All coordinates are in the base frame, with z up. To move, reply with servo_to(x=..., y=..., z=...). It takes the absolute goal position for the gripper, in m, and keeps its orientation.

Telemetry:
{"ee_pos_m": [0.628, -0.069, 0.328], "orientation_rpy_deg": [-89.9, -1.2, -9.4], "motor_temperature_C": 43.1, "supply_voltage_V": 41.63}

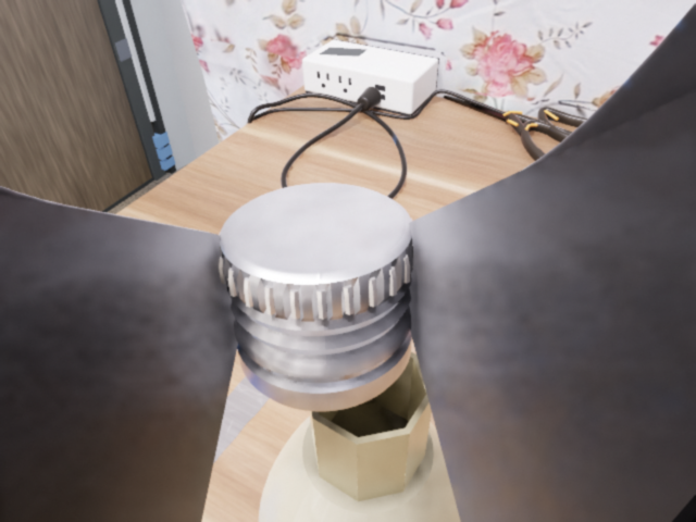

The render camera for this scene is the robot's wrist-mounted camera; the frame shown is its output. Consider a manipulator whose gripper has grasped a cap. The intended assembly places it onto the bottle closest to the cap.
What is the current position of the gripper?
[0.628, -0.069, 0.328]
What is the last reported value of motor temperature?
43.1 C
